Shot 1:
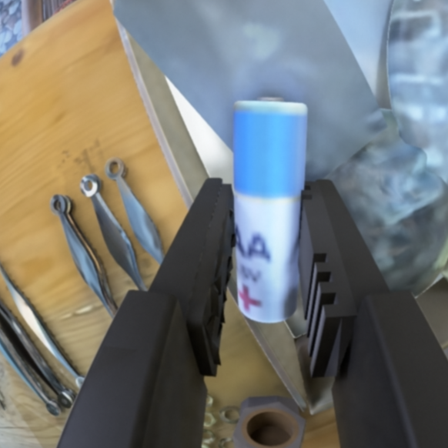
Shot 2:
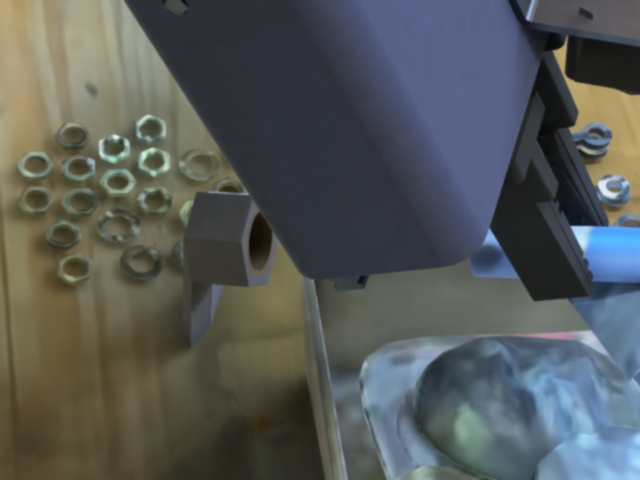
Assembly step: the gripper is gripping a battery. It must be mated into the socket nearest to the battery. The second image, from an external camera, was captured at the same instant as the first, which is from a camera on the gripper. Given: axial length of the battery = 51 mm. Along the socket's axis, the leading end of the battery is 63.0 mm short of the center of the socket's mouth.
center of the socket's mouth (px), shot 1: [270, 428]
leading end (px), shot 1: [267, 307]
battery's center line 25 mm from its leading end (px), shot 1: [268, 218]
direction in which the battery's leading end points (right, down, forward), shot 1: [-0.03, 0.96, 0.28]
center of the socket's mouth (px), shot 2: [260, 240]
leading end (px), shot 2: [476, 249]
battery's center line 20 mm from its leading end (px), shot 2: [548, 252]
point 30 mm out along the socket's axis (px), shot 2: [361, 248]
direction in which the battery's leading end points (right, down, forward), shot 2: [-0.93, -0.03, 0.38]
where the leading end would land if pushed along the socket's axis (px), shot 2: [259, 234]
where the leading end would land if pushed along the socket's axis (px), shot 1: [269, 432]

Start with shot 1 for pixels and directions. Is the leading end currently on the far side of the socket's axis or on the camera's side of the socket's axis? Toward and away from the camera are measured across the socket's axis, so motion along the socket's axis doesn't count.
camera's side

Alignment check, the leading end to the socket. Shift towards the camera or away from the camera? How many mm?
2.3 mm away

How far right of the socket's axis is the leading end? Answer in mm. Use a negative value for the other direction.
-0.4

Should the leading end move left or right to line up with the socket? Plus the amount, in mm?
0.4 mm right

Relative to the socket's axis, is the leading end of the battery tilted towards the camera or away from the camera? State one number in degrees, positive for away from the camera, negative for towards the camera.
3

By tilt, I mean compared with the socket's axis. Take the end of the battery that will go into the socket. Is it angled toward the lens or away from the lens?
Away from the lens

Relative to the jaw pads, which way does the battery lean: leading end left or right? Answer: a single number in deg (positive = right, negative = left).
0

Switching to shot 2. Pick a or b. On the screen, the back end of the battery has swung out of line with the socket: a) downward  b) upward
b

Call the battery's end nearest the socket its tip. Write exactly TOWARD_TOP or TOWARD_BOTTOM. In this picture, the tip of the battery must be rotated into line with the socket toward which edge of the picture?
TOWARD_TOP

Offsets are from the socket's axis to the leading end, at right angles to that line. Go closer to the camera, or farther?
Farther.

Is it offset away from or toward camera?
Toward
